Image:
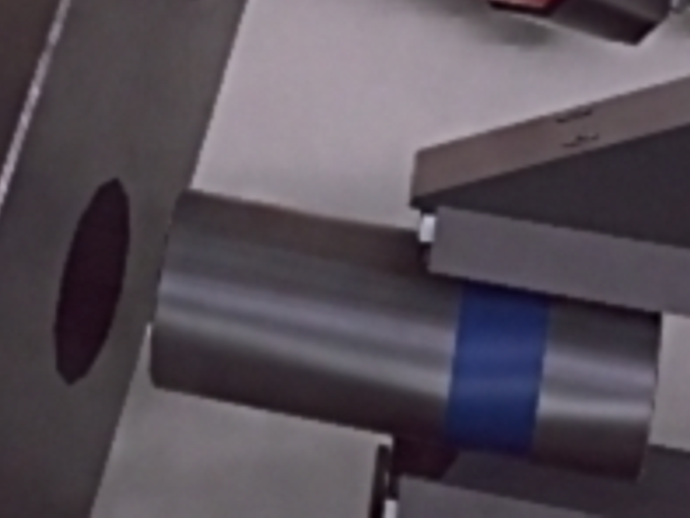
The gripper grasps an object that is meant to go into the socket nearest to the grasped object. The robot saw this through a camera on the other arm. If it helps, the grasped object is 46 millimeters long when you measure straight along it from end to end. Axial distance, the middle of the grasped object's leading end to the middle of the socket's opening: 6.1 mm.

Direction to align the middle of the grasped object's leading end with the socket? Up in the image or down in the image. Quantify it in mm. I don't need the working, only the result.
down, 1.3 mm

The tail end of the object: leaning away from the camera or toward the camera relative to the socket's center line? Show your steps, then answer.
If it were straight, the object would be seen about 75° from end-on
It's seen about 84° from end-on
Its tail end leans 84 - 75 = 9° away from the camera, so its leading end points toward the camera
Answer: away

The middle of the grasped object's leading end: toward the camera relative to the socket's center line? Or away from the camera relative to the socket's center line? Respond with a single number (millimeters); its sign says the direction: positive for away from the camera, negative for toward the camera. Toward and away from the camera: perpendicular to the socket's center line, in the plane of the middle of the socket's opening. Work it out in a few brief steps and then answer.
Leading end at (167, 286), socket at (93, 281)
Gap along the axis ≈ 6.1 mm
Pushed straight in, it lands at (109, 271)
Its miss has a component of 13.5 px away from the camera
Scale that way ≈ 2.97 px/mm
Offset = 13.5 / 2.97 = 4.5 mm
Answer: 4.5
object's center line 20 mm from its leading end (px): (371, 325)
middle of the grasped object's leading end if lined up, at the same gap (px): (152, 296)
